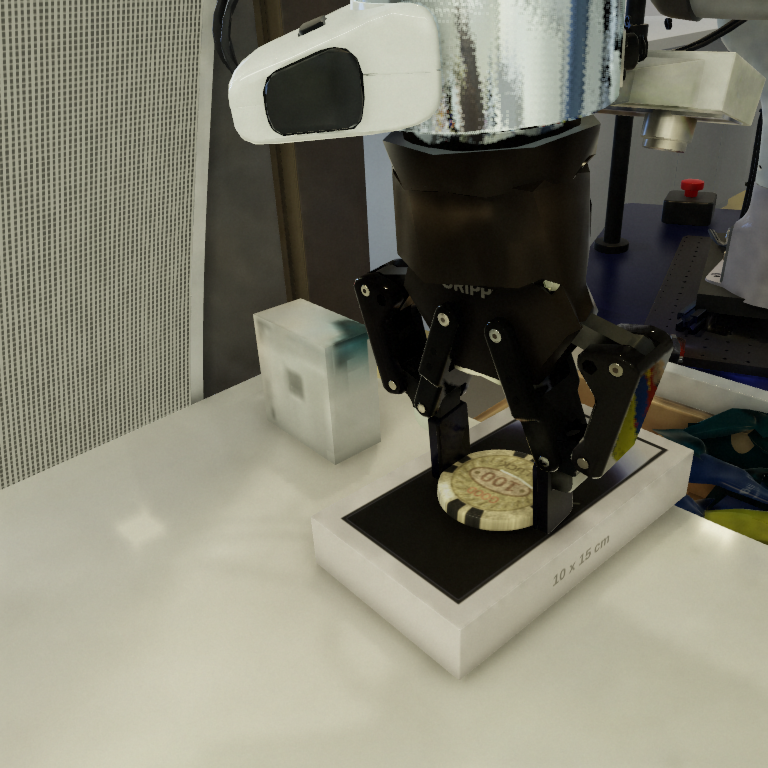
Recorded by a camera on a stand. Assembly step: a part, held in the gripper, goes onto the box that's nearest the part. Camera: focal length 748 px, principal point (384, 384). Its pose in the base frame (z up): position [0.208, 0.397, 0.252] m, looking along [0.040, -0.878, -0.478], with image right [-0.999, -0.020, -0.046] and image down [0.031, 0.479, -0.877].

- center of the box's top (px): (511, 481)
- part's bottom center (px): (498, 493)
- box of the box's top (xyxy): [309, 386, 695, 630]
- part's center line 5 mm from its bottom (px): (498, 485)
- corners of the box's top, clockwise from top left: (309, 515), (543, 386), (695, 449), (459, 630)
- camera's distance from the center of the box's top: 38.0 cm
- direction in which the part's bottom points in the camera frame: [0.04, 0.88, 0.46]
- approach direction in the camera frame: [0.05, 0.88, 0.48]
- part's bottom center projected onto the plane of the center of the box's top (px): (498, 498)
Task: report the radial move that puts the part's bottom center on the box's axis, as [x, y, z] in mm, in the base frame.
[-8.0, -13.8, 0.0]
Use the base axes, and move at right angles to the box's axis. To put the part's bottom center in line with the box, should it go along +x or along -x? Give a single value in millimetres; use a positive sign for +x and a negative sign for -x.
-8.0
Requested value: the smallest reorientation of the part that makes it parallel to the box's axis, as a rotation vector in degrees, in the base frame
[-1, 1, 0]
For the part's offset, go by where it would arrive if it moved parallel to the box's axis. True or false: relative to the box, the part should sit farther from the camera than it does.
True
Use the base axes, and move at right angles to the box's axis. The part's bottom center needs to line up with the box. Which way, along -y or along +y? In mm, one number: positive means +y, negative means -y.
-13.8
